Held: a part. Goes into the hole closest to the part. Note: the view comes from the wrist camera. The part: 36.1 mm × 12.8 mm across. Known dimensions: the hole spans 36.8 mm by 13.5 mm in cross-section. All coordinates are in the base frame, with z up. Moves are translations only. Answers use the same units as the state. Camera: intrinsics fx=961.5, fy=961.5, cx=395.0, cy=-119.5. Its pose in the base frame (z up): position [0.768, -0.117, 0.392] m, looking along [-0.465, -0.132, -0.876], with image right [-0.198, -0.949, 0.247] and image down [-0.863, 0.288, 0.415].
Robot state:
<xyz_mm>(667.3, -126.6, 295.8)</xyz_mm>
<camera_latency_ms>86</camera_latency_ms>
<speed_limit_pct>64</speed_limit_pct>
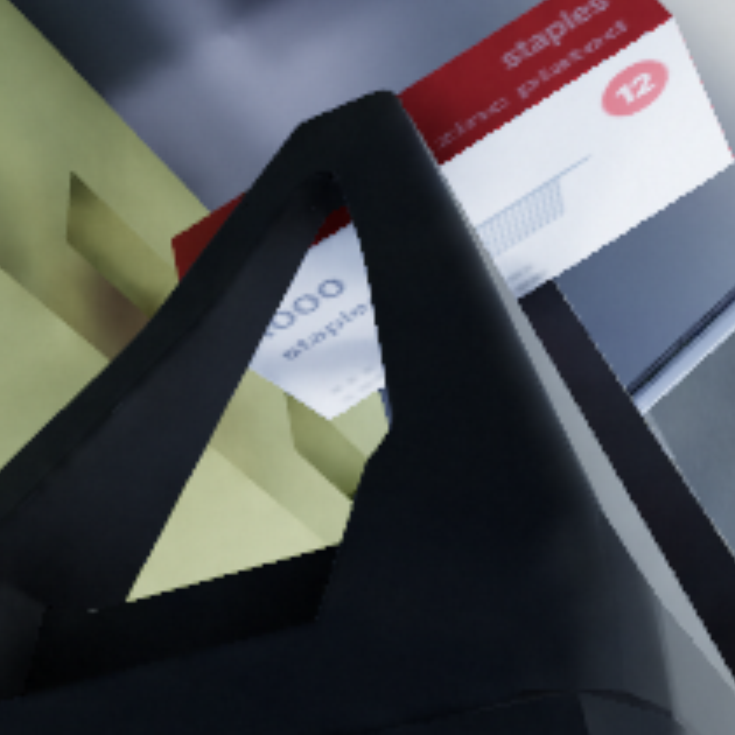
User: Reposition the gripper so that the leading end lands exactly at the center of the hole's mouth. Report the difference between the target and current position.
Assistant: (2.1, 13.2, -13.4)
